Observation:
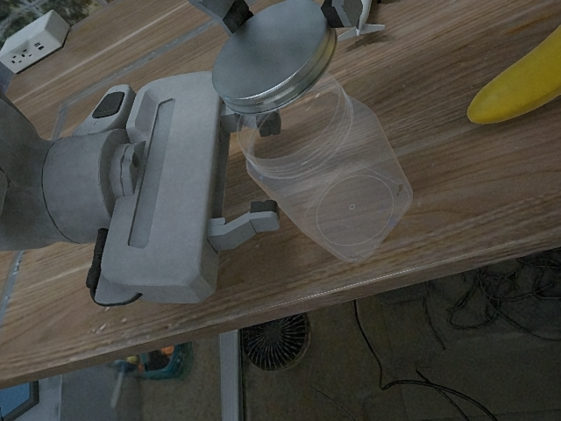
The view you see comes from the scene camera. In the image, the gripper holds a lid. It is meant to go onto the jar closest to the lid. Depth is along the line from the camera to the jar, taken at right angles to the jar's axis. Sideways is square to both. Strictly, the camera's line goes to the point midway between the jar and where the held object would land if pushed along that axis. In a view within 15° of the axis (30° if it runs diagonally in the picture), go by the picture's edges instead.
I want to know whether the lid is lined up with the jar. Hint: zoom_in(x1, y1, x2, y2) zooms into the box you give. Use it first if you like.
zoom_in(140, 0, 370, 230)
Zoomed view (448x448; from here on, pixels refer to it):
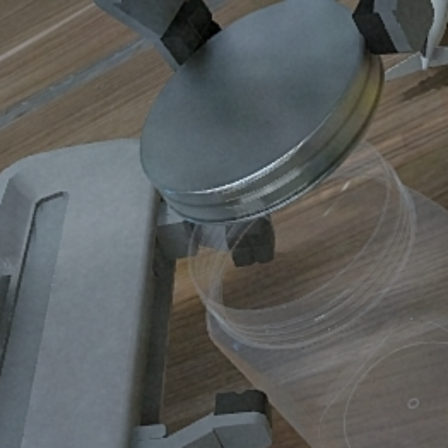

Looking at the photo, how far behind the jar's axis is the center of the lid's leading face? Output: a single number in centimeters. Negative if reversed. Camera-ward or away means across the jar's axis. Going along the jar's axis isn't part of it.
+1.9

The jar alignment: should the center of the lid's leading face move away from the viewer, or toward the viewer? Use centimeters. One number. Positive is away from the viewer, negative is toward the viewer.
-1.9
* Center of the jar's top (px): (284, 218)
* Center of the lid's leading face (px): (267, 125)
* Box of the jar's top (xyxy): [187, 132, 390, 313]
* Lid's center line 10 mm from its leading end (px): (252, 102)
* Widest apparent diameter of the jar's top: 230 px
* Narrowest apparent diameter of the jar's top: 146 px
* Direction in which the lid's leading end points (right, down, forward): [0.48, 0.48, 0.73]
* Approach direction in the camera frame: [0.46, 0.49, 0.74]
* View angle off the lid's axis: 57°
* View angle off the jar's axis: 51°
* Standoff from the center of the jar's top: 2.0 cm
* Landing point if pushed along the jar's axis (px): (294, 167)
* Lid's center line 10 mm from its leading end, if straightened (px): (252, 102)
